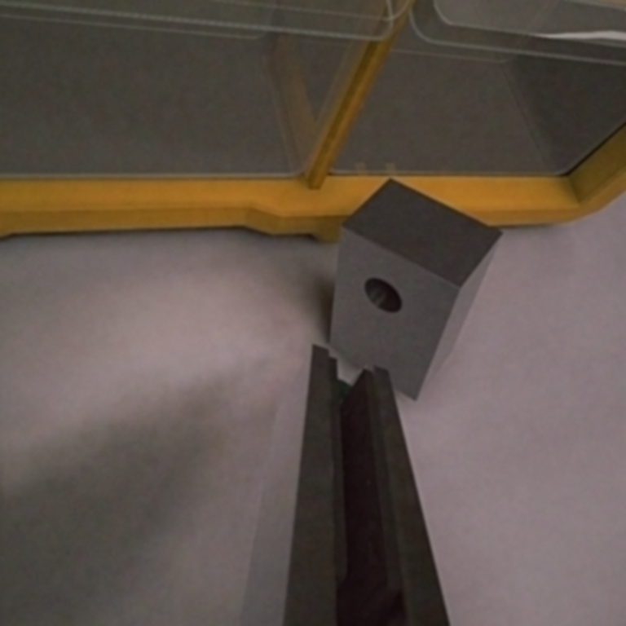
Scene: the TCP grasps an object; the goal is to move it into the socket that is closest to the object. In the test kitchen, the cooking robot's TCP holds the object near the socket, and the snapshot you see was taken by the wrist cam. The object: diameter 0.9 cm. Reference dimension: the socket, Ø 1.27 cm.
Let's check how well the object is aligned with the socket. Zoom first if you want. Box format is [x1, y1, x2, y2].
[290, 230, 510, 450]
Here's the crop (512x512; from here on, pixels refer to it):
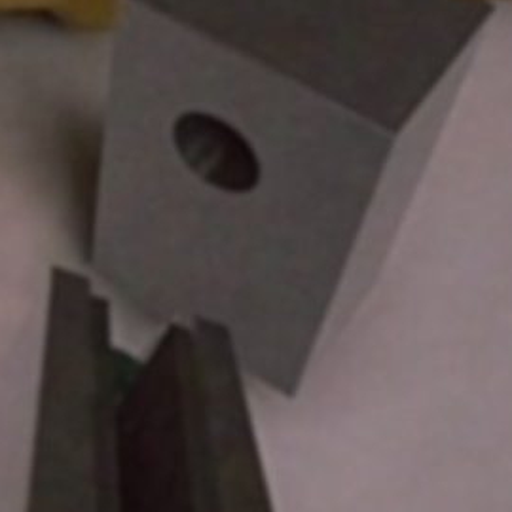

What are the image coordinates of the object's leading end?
[179, 313]

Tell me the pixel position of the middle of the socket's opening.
[216, 152]

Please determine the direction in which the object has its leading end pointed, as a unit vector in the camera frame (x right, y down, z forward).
[0.61, -0.63, 0.48]

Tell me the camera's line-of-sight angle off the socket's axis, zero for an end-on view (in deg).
54

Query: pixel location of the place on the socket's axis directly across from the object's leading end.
[109, 273]

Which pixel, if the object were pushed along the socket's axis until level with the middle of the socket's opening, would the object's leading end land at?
[283, 186]

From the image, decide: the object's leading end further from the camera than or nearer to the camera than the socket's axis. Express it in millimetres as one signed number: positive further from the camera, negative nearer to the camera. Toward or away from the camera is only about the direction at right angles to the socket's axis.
-3.5

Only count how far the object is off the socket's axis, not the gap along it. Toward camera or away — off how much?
3.5 mm toward the camera.
